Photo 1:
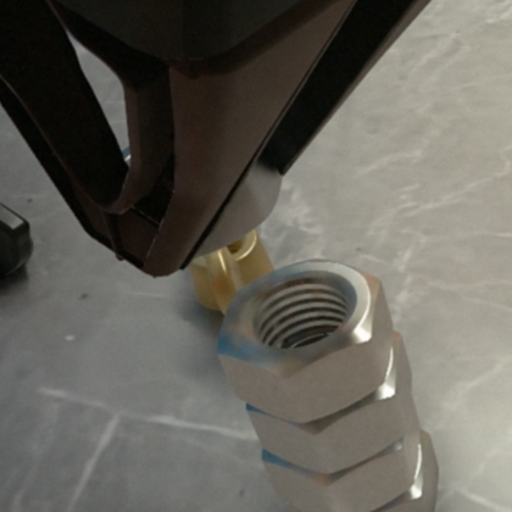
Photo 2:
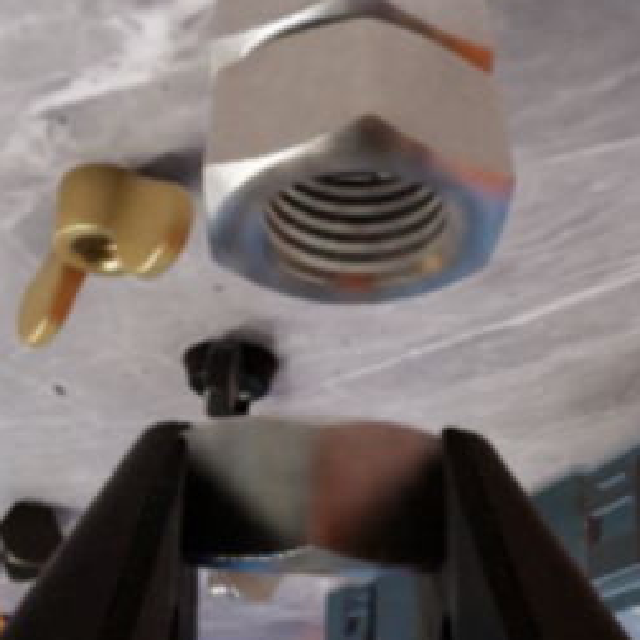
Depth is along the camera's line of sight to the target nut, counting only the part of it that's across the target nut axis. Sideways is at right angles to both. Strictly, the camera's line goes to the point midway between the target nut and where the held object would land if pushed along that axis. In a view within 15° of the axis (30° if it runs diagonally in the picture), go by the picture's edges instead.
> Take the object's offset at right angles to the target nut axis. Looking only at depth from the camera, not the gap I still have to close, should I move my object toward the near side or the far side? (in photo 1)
Toward the near side.
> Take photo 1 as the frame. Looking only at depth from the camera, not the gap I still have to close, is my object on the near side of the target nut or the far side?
It's on the far side.
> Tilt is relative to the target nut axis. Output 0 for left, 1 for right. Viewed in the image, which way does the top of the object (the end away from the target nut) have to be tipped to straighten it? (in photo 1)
1
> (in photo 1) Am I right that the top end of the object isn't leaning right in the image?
Yes
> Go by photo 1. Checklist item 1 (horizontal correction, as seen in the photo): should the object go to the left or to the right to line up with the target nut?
Right
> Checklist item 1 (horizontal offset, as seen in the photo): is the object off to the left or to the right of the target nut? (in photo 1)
Left
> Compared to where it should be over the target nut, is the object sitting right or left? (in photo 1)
left
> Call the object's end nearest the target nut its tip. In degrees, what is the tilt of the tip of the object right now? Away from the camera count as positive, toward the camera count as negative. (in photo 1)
-8°
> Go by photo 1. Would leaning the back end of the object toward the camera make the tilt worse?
No
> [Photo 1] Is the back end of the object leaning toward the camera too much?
No
